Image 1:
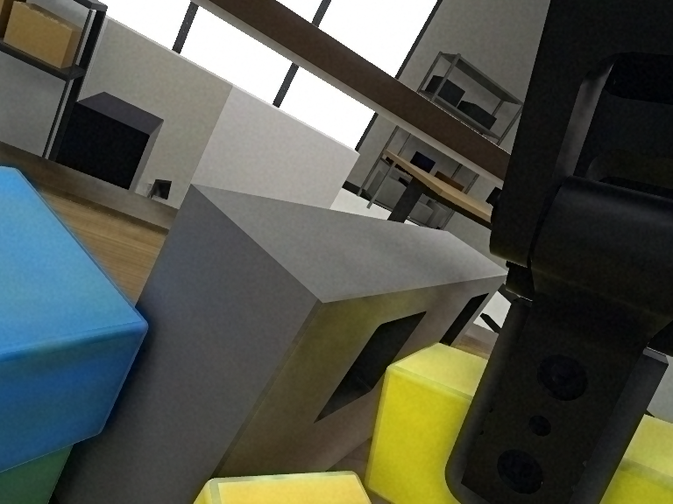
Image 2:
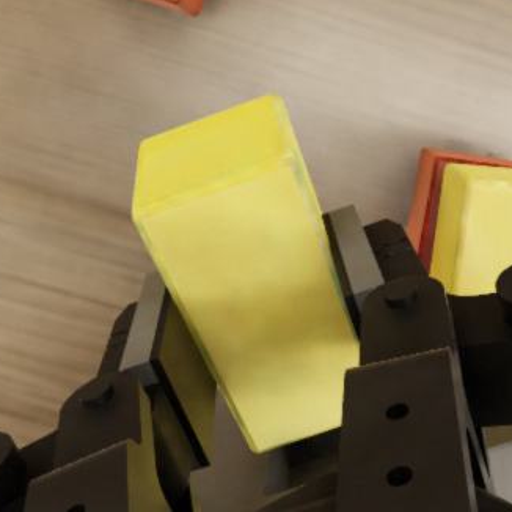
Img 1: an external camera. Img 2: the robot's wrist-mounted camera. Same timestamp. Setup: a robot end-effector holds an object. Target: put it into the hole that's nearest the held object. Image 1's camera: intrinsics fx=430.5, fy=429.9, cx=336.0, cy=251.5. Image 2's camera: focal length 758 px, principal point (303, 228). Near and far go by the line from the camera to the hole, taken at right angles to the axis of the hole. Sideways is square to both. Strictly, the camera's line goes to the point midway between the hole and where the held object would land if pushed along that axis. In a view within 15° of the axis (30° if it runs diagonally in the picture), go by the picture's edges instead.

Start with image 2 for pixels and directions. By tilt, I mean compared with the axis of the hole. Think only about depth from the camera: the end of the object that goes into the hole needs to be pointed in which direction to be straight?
Toward the camera

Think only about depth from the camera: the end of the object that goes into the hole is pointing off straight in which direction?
Away from the camera

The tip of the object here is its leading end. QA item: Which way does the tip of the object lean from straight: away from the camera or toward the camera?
The tip leans 22° away from the camera.

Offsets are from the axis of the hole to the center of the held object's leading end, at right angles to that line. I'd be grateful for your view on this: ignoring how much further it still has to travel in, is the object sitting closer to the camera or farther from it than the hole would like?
farther

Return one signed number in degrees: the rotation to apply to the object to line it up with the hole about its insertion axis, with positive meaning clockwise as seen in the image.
2

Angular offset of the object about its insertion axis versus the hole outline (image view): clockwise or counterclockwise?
counterclockwise

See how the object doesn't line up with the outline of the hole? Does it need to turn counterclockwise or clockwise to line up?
clockwise
